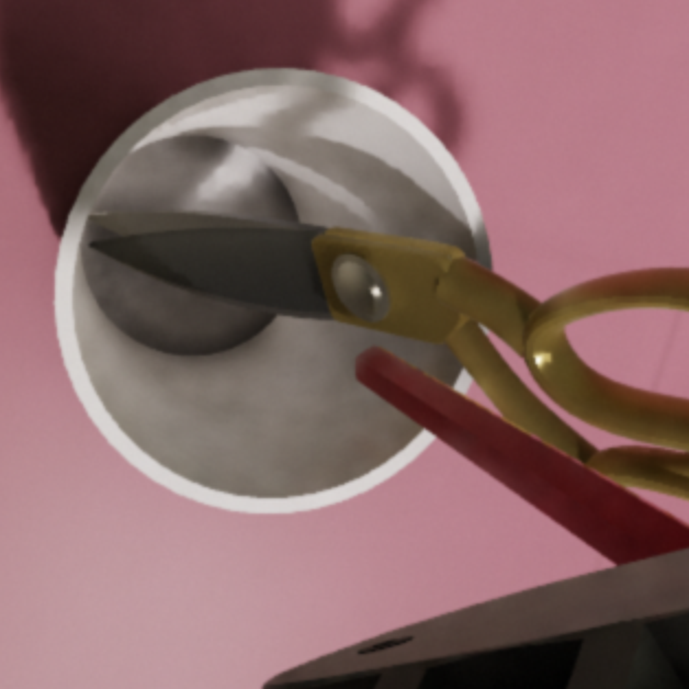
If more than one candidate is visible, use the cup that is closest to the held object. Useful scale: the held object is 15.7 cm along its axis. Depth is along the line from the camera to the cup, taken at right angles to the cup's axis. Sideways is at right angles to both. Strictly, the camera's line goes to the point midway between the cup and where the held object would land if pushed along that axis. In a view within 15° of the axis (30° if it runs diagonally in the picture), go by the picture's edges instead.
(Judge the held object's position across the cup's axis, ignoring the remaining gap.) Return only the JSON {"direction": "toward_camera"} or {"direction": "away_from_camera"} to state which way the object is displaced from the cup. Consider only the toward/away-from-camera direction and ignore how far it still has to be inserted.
{"direction": "away_from_camera"}

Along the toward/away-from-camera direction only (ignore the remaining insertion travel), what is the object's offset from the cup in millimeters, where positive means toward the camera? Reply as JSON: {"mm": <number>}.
{"mm": -22}

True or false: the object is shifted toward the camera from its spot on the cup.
False

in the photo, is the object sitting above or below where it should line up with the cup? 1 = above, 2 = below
2

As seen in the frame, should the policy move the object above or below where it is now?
Above
